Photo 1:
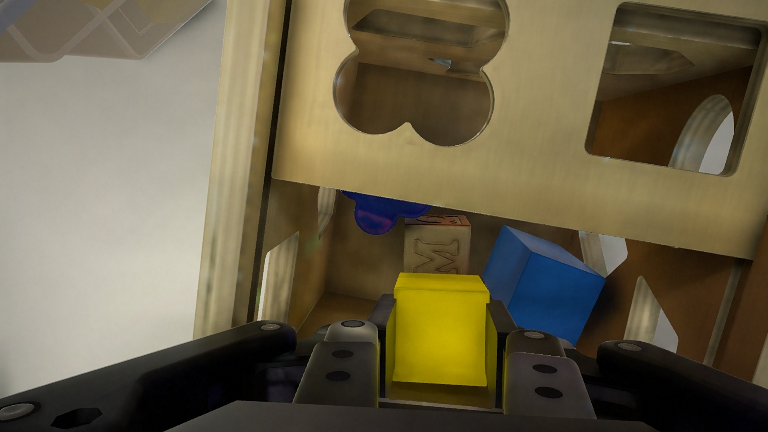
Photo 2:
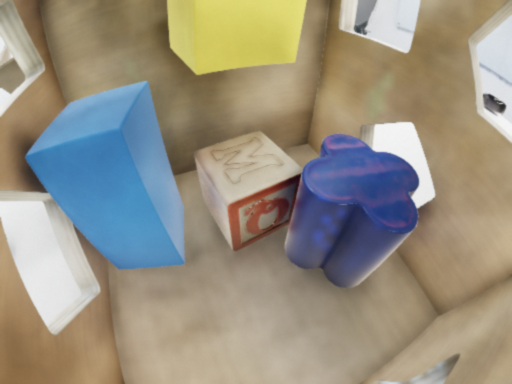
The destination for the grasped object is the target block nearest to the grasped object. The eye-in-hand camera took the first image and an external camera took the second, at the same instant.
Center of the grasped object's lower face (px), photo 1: (437, 312)
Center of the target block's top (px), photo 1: (436, 257)
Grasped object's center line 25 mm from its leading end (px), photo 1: (439, 332)
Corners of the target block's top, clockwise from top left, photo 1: (404, 223), (471, 224), (469, 291), (403, 289)
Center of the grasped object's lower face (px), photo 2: (227, 51)
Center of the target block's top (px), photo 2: (246, 159)
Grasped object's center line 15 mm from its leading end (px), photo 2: (229, 6)
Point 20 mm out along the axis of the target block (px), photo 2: (246, 107)
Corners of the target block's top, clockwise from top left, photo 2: (192, 150), (260, 128), (307, 171), (227, 206)
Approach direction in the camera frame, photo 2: [-0.02, 0.68, 0.74]
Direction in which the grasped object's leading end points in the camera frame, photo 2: [-0.09, 0.61, 0.79]
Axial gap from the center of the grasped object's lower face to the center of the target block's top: 35 mm
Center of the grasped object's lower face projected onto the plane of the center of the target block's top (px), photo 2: (231, 141)
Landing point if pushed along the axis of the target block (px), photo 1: (435, 285)

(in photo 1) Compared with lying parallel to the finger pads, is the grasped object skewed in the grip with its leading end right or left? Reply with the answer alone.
Left

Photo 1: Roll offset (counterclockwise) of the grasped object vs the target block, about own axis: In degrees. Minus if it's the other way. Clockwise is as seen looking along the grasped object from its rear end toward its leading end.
-0.3

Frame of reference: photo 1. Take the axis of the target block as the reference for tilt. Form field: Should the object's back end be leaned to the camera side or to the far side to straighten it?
The back end should be leaned 6.4° to the far side.

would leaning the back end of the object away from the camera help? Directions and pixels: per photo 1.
yes

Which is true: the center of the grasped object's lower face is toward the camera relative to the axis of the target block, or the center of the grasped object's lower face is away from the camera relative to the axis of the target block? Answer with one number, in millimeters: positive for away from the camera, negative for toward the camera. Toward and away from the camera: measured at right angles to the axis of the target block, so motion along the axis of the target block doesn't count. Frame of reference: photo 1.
13

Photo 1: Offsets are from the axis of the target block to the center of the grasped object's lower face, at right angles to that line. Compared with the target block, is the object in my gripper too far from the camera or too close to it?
It's too far from the camera.

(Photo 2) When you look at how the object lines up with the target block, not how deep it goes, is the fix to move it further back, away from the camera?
No

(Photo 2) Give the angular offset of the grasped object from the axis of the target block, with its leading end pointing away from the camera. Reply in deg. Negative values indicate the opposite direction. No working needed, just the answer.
5.2

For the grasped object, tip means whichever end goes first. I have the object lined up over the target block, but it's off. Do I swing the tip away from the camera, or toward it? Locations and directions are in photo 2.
Toward the camera.
